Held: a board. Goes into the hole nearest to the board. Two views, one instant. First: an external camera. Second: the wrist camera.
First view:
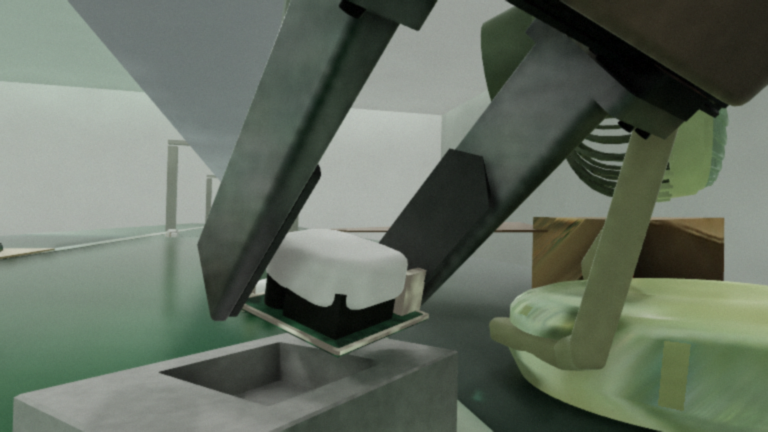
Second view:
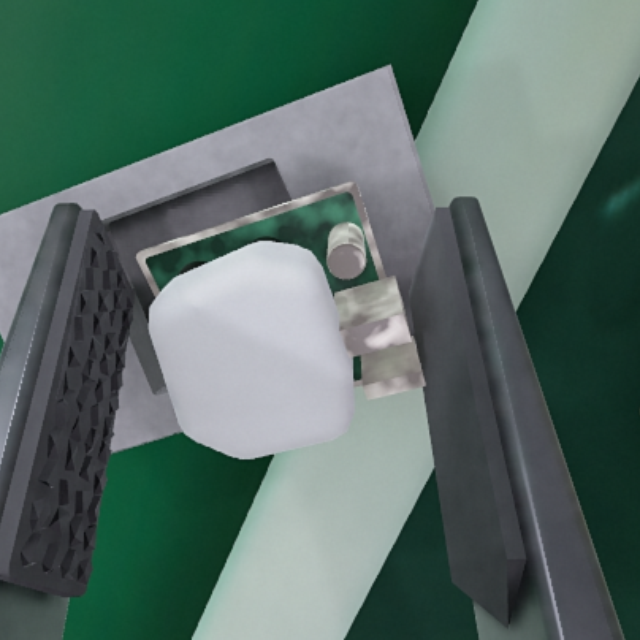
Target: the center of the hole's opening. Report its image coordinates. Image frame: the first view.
(277,366)
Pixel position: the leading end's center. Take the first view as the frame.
(335,312)
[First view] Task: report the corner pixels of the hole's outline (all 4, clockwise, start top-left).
(156,372), (283,341), (385,362), (268,406)
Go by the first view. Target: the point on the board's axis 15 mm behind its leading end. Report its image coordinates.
(343,260)
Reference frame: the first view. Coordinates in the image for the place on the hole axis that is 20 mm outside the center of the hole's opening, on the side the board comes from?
(279,291)
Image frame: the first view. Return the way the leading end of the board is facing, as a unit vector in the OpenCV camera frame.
[-0.15, 0.97, 0.17]
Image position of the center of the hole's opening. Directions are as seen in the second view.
(213,281)
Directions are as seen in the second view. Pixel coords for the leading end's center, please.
(283,309)
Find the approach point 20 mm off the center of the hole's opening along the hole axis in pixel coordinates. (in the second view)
(188,301)
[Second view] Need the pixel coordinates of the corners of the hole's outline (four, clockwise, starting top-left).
(83,227), (280,153), (343,336), (154,396)
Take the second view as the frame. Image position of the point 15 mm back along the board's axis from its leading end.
(274,350)
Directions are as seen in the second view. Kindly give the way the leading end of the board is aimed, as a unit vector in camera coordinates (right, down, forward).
[0.08, -0.42, 0.91]
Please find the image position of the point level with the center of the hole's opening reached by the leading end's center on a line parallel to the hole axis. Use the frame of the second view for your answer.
(289,295)
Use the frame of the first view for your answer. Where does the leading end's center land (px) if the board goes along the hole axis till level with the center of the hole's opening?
(334,360)
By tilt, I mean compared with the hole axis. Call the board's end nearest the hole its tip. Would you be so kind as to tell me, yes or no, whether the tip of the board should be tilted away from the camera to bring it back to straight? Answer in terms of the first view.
No
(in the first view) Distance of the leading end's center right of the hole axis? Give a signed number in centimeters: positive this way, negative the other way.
1.53
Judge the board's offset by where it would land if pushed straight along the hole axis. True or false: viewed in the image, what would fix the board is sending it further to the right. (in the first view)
False
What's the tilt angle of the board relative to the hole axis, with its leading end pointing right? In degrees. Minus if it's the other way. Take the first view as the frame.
-6
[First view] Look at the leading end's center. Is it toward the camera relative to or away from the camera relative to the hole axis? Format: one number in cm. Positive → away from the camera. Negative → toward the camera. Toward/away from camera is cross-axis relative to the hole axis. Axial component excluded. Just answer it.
0.53
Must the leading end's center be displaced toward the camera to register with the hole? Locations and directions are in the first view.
yes
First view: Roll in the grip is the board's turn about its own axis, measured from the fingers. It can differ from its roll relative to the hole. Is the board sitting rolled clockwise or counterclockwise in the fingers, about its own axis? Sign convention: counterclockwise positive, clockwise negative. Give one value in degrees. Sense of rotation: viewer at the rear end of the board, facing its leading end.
19
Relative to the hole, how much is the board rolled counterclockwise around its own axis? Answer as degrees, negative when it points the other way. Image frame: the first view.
-1
